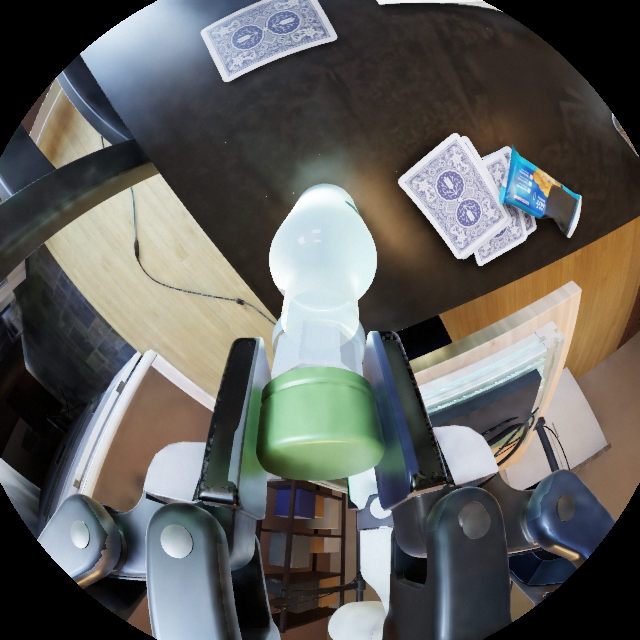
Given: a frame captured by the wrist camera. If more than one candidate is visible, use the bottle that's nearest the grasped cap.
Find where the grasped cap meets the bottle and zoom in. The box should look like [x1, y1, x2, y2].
[230, 300, 420, 490]
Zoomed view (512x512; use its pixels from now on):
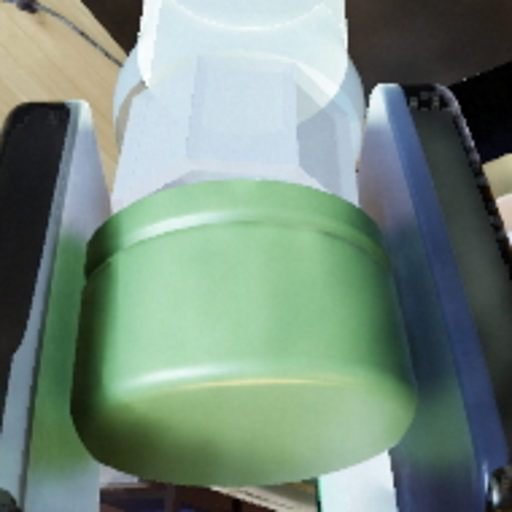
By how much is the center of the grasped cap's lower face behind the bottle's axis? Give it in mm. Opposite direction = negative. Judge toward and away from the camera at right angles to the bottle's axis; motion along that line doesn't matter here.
3.3
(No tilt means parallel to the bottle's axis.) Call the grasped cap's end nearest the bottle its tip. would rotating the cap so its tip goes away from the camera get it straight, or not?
no
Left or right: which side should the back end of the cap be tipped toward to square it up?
Left
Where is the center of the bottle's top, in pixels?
(232, 239)
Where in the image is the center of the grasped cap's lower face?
(236, 277)
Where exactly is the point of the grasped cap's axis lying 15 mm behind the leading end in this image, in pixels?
(244, 434)
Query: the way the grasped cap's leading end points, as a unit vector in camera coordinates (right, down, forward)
[-0.05, -0.61, 0.79]
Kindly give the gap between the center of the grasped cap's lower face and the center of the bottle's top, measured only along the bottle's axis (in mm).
1.9 mm
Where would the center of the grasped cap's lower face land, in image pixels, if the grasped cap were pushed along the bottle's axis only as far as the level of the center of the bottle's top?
(236, 260)
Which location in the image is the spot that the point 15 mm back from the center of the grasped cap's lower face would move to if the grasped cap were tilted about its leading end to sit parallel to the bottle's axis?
(228, 436)
